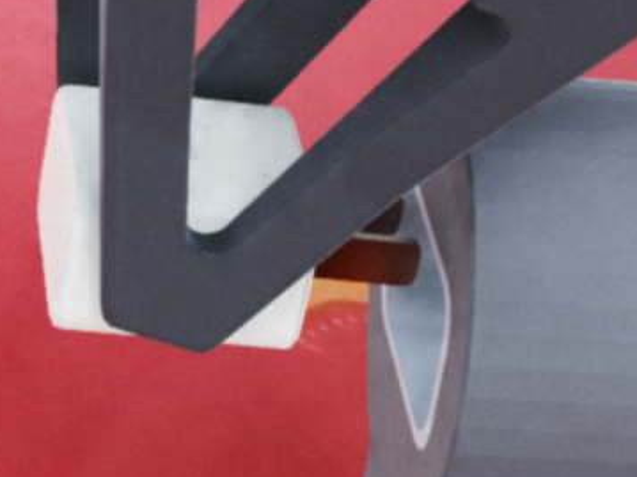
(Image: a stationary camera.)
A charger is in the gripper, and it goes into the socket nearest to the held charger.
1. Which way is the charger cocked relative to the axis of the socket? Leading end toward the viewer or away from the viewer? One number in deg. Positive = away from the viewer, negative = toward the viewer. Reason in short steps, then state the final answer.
If it were straight, the charger would be seen about 78° from end-on
It's seen about 76° from end-on
Its rear end leans 78 - 76 = 2° toward the viewer, so its leading end points away from the viewer
So: +2

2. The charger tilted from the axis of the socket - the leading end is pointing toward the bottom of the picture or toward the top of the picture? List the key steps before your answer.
Leading end at (408, 238)
30 mm back along its center line: (180, 215)
If it were straight, that would be at (177, 224)
The difference has a component of 8.6 px toward the top of the picture
At about 7.88 px/mm, that's 8.6 / 7.88 = 1.1 mm
Its rear end leans asin(1.1 / 30) = 2° that way, so its leading end points toward the bottom of the picture
So: down

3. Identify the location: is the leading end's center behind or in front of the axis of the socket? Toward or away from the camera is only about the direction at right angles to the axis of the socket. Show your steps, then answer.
Leading end at (408, 238), socket at (414, 303)
Gap along the axis ≈ 3.3 mm
Pushed straight in, it lands at (433, 239)
Its miss has a component of 15.7 px toward the viewer
Scale that way ≈ 1.67 px/mm
Offset = 15.7 / 1.67 = 9.4 mm
So: in front

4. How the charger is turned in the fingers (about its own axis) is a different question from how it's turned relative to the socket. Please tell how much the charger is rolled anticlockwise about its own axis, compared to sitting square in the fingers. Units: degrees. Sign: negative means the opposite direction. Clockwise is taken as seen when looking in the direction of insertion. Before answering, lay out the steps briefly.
Across its leading end, its midline runs from (403, 259) to (414, 217)
Square in the fingers, that would run from (404, 259) to (413, 216)
So it's rolled about 1° clockwise
So: -1

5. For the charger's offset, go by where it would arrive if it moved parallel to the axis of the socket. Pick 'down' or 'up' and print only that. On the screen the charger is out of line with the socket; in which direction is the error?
up

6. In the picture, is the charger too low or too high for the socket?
It's too high in the picture.

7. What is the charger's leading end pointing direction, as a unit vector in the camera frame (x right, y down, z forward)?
[0.98, 0.10, 0.17]

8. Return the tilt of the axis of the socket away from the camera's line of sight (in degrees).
78
